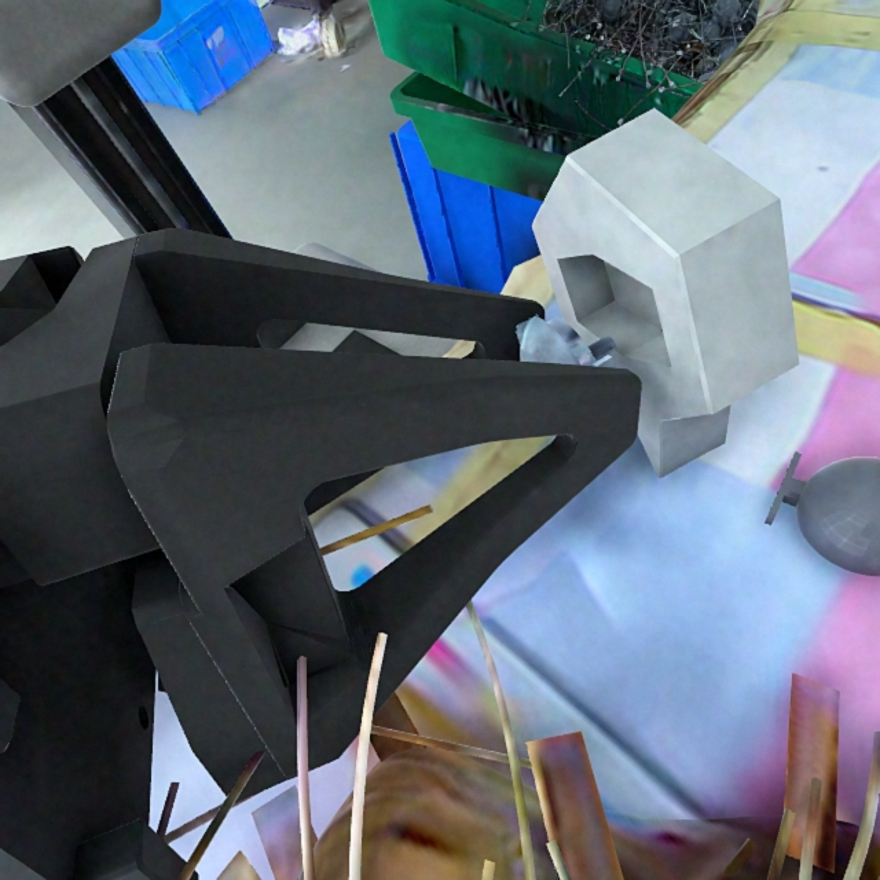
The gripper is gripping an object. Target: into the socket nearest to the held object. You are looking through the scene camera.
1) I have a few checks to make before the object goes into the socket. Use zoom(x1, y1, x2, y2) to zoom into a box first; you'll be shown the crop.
zoom(420, 150, 730, 460)
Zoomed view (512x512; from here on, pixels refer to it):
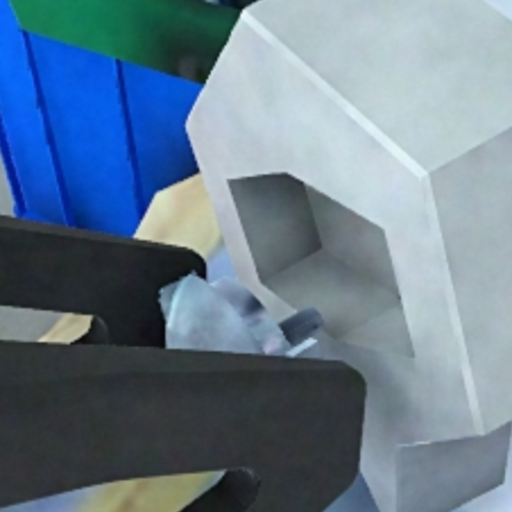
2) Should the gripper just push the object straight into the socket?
Not yet. Swing the object's rear end 2° towards the camera, pivoting on its leading end. Move the object 6.2 mm up in the image and 2.2 mm towards the camera. Then slide it straight in.
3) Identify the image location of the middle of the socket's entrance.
x=312, y=260
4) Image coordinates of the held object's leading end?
x=316, y=317
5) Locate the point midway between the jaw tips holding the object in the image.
x=272, y=353
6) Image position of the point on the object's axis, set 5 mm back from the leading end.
x=281, y=339
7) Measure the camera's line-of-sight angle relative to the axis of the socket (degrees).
67
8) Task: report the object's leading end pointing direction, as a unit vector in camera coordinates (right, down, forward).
[0.85, -0.52, 0.01]
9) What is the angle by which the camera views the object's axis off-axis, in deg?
71
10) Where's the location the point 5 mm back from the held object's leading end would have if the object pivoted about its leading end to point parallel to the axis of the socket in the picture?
x=281, y=337
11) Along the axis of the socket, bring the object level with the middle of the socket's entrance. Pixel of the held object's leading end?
x=330, y=309
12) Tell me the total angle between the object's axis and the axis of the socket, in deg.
3
